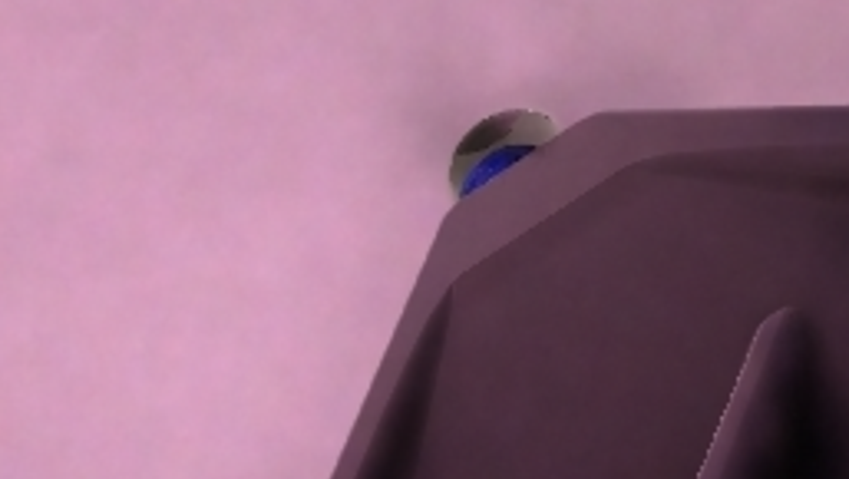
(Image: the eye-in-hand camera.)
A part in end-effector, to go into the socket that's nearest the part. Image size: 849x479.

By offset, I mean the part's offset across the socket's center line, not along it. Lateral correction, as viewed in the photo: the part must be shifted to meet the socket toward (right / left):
Right

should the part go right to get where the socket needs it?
yes

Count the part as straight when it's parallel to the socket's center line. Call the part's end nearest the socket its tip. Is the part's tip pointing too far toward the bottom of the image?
Yes

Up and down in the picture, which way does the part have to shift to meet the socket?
Down
